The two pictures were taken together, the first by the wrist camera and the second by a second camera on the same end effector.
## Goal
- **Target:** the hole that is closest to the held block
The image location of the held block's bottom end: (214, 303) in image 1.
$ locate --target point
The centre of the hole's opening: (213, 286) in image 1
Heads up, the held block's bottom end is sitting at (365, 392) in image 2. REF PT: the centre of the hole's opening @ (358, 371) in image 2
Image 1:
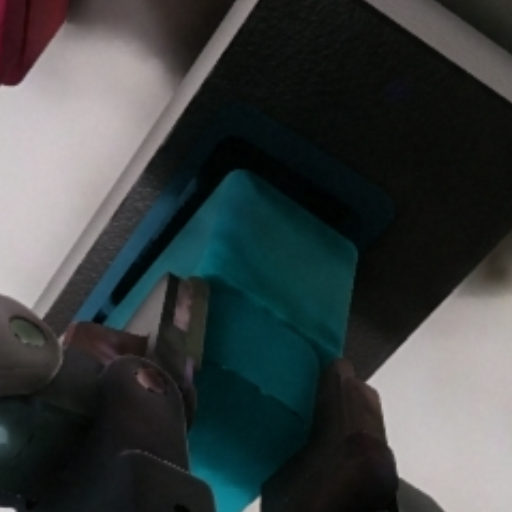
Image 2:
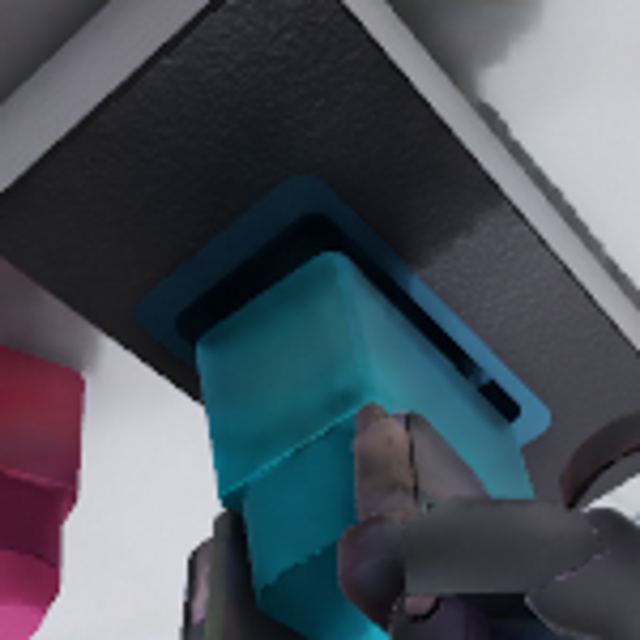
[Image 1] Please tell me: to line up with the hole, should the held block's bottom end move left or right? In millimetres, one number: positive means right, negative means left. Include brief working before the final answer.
Leading end at (214, 303), hole at (213, 286)
Gap along the axis ≈ 7.0 mm
Pushed straight in, it lands at (217, 286)
Its miss has a component of 3.5 px right
Scale that way ≈ 4.45 px/mm
Offset = 3.5 / 4.45 = 0.8 mm
So: -0.8

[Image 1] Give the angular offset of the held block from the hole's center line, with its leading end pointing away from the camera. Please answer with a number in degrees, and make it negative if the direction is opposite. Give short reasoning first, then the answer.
If it were straight, the held block would be seen about 34° from end-on
It's seen about 37° from end-on
Its rear end leans 37 - 34 = 3° farther from the camera, so its leading end points closer to the camera
So: -3

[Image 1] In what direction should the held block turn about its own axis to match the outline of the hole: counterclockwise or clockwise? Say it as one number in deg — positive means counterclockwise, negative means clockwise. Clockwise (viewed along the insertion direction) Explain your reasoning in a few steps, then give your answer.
Across its leading end, its midline runs from (152, 263) to (273, 343)
Matched to the hole, that would run from (151, 265) to (275, 341)
So it's rolled about 3° clockwise
So: +3

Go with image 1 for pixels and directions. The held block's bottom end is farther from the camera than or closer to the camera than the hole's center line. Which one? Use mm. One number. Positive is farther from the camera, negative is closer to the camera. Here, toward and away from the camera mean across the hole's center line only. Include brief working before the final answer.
Image 1: leading end at (214, 303), hole at (213, 286)
Image 2: leading end at (365, 392), hole at (358, 371)
Let g be the gap along the axis, d the offset away from image 1's camera, and s the offset to the right in image 1
s ≈ 0.8 mm
In image 1 it looks 3.8 mm out along the axis: 0.54 g + 0.84 d = 3.8
In image 2 it looks 0.5 mm across the axis (right is positive): 0.79 d + 0.61 s = 0.5
Solving: g = 7.0 mm, d = 0.0 mm
So: 0.0
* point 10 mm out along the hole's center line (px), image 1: (209, 310)
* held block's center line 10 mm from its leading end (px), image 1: (206, 331)
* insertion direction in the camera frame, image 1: [0.11, -0.57, 0.82]
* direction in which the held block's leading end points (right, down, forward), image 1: [0.17, -0.60, 0.78]
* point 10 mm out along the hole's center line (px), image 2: (366, 405)
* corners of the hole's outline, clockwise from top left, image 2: (164, 324), (315, 203), (528, 413), (392, 504)
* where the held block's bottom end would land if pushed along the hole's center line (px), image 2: (360, 368)

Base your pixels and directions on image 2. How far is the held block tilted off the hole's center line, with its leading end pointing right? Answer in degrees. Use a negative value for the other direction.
-1
